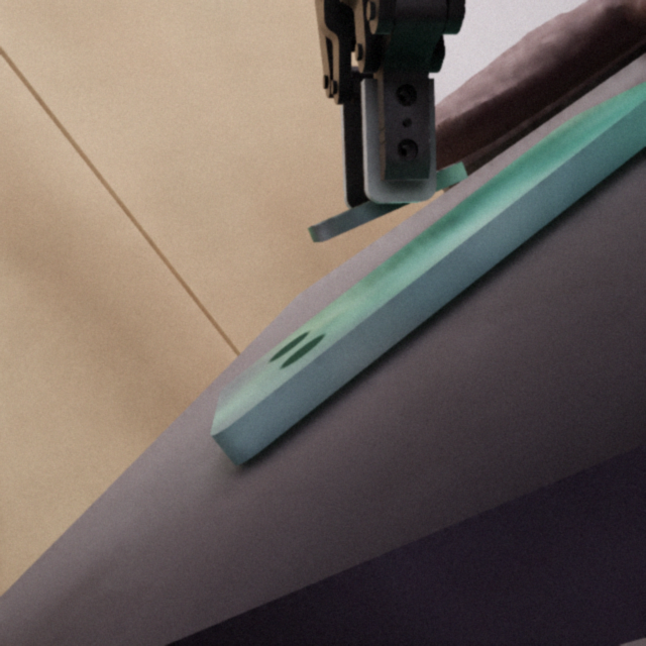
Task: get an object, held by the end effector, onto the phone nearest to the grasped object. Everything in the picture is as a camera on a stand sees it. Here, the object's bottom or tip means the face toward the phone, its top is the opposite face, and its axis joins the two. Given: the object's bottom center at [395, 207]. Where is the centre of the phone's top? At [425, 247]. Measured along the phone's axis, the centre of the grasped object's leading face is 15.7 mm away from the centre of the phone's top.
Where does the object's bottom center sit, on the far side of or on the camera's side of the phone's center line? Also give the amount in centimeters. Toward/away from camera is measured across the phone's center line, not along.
Can't tell exactly from this view: somewhere between 0.10 cm to the far side and 1.30 cm to the far side. A closer look or another angle would help.
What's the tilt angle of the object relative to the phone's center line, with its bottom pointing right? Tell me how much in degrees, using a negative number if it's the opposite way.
-13.5
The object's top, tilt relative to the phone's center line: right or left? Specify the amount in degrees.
Right, 13.5°
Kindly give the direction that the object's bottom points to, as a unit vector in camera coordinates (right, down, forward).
[0.40, 0.91, 0.15]
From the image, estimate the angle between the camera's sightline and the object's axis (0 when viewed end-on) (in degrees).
87.7°
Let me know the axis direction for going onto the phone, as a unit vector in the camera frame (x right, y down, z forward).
[0.60, 0.79, 0.13]
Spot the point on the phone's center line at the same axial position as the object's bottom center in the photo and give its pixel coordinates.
[397, 208]
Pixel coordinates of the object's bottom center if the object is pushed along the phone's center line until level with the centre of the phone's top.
[422, 244]
